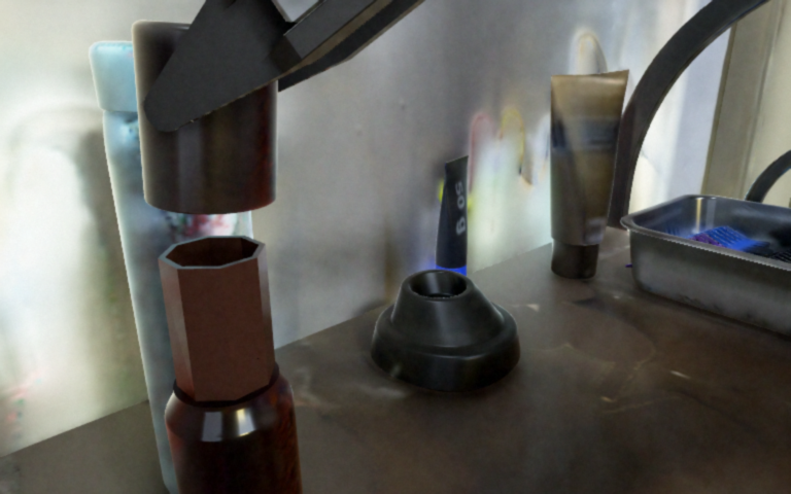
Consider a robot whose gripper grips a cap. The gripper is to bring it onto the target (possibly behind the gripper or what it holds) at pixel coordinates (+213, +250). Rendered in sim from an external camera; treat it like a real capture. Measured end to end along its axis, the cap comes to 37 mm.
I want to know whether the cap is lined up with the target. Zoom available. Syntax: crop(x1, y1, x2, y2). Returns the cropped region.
crop(80, 80, 340, 340)
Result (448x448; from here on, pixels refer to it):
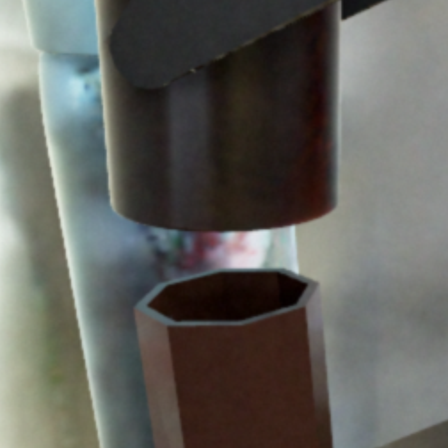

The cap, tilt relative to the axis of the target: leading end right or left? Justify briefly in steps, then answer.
Leading end at (229, 201)
10 mm back along its center line: (225, 127)
If it were straight, that would be at (221, 127)
The difference has a component of 4.6 px right
At about 8.05 px/mm, that's 4.6 / 8.05 = 0.6 mm
Its top leans asin(0.6 / 10) = 3° that way, so its leading end points left
Answer: left

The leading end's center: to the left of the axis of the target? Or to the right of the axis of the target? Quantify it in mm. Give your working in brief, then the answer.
Leading end at (229, 201), target at (229, 294)
Gap along the axis ≈ 12.3 mm
Pushed straight on, it lands at (239, 288)
Its miss has a component of 10.1 px right
Scale that way ≈ 7.67 px/mm
Offset = 10.1 / 7.67 = 1.3 mm
Answer: right, 1.3 mm

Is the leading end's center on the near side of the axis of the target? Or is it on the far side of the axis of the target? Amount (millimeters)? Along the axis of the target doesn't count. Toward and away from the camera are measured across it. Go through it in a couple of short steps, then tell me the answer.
Leading end at (229, 201), target at (229, 294)
Gap along the axis ≈ 12.3 mm
Pushed straight on, it lands at (239, 288)
Its miss has a component of 5.1 px to the far side
Scale that way ≈ 2.38 px/mm
Offset = 5.1 / 2.38 = 2.1 mm
Answer: far side, 2.1 mm

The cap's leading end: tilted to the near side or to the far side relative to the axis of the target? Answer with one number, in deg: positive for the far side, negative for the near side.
2

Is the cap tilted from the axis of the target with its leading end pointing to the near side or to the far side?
far side

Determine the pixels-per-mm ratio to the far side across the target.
2.4

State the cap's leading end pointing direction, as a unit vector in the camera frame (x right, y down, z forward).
[-0.06, 0.94, 0.34]

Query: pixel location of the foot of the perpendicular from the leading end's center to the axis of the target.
(219, 206)
